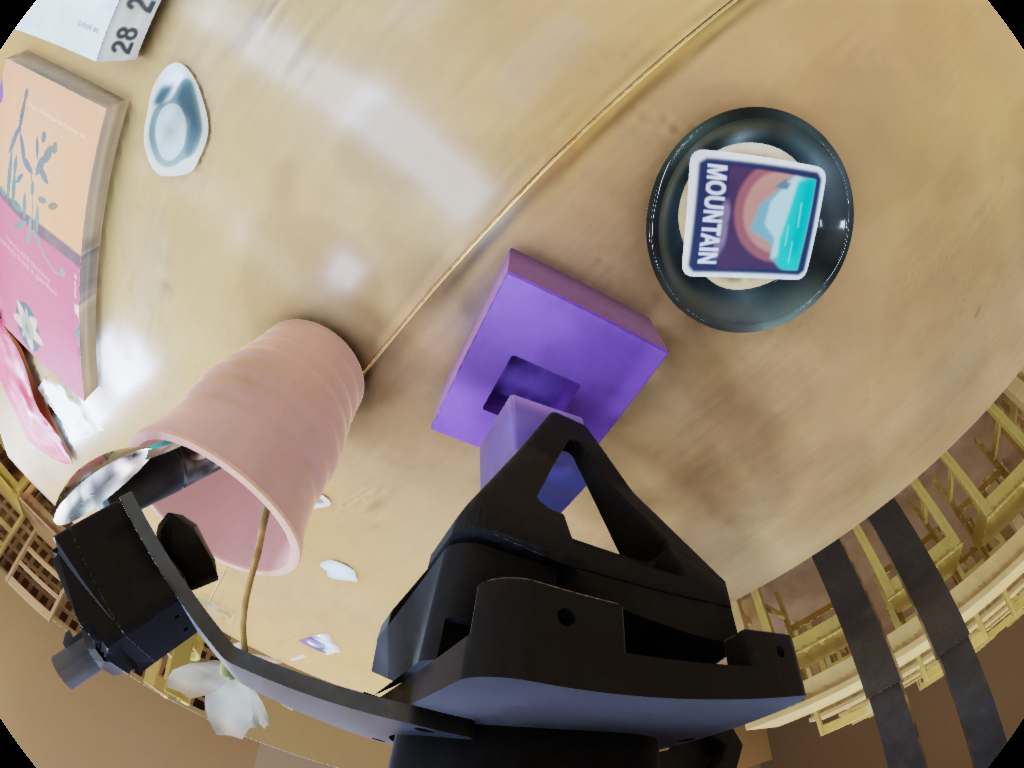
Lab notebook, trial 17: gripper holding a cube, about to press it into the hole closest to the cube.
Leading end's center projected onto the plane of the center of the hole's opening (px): (529, 397)
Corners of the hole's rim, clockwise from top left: (512, 354), (581, 385), (546, 434), (481, 408)
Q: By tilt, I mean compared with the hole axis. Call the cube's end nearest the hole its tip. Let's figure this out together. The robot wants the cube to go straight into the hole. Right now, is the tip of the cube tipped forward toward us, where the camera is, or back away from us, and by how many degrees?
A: Forward toward us, 4 degrees.
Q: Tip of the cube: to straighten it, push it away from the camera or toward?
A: Away
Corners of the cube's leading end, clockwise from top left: (510, 392), (583, 417), (546, 464), (478, 445)
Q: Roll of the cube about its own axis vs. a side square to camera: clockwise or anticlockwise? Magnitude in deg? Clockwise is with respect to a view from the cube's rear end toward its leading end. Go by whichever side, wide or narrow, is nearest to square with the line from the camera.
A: 34° clockwise
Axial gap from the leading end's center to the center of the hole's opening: 22.1 mm
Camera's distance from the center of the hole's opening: 17.5 cm
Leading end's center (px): (530, 431)
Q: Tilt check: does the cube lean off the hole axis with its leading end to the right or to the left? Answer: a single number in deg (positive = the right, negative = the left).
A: -5
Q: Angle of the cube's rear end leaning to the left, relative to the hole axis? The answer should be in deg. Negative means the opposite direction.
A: -5
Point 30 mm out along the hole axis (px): (531, 445)
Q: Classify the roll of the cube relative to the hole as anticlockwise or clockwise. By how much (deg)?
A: 0°
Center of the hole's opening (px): (530, 397)
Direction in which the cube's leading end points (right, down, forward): [-0.07, -0.61, 0.79]
